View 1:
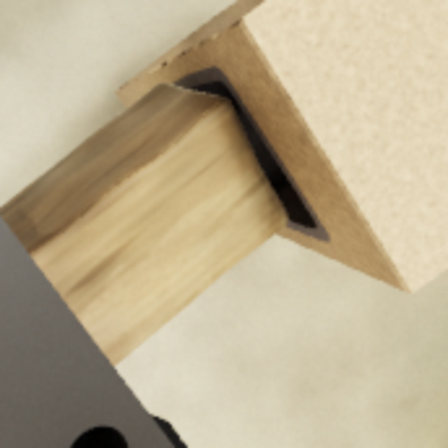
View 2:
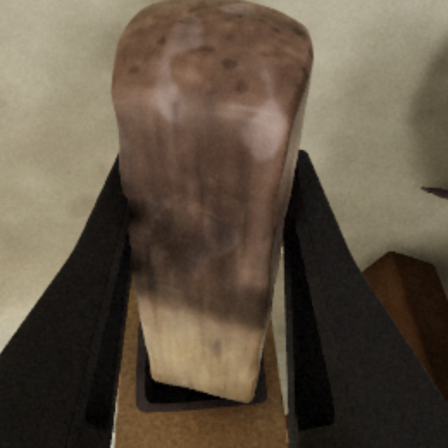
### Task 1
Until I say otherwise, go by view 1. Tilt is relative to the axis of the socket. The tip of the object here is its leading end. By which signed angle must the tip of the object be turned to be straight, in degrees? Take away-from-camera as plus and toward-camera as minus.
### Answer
-2.7°
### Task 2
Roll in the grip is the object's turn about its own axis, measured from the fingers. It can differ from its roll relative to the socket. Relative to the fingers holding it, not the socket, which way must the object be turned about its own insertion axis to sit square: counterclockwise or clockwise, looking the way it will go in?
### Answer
Counterclockwise
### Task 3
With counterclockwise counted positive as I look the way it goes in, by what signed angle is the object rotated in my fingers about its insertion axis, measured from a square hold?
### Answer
-13.8°
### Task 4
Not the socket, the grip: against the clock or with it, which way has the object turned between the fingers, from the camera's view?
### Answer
with
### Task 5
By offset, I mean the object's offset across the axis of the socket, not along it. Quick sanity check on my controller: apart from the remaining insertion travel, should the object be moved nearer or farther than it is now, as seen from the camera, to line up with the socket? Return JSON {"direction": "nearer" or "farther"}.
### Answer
{"direction": "farther"}
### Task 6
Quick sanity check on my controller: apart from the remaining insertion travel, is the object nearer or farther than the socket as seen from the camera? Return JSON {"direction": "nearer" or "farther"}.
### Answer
{"direction": "nearer"}
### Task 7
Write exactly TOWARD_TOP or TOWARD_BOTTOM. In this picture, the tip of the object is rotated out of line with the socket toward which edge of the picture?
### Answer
TOWARD_TOP
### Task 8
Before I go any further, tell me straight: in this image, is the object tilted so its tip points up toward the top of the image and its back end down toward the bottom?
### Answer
Yes
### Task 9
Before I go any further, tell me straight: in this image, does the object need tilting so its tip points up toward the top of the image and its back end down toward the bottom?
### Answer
No
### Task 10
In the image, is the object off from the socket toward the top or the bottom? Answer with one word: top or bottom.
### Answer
top
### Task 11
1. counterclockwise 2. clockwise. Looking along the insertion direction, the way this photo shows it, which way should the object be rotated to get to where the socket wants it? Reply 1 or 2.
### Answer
1
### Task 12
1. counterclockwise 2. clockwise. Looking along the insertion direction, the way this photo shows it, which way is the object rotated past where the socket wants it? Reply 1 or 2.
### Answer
2
